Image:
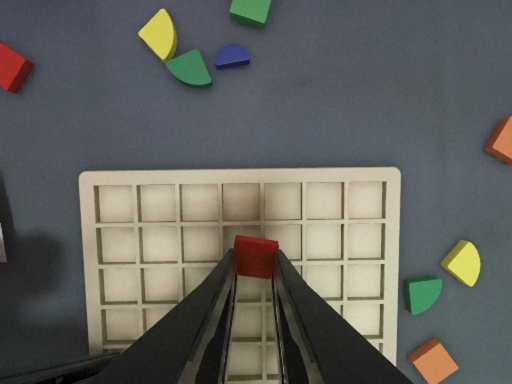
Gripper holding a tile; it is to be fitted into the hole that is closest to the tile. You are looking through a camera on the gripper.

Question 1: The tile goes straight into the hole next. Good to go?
Not yet. Tilt the tile's rear end 17 degrees towards the camera, pivoting on its leading end. Turn it 11 degrees counterclockwise, as seen from its rear end. Shift the tile 8 mm left. Then push it straight in.

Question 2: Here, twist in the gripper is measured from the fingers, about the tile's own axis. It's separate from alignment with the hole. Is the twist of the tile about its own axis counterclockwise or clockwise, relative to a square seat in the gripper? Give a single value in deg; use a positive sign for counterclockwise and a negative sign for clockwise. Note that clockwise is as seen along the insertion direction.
-10
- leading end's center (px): (253, 254)
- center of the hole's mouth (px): (241, 243)
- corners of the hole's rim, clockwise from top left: (222, 225), (260, 225), (260, 261), (223, 262)
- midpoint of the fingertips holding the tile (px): (253, 258)
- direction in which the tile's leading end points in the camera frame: [0.00, -0.33, 0.94]
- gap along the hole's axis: 16 mm
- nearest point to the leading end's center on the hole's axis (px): (239, 253)
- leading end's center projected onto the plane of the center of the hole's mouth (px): (253, 244)
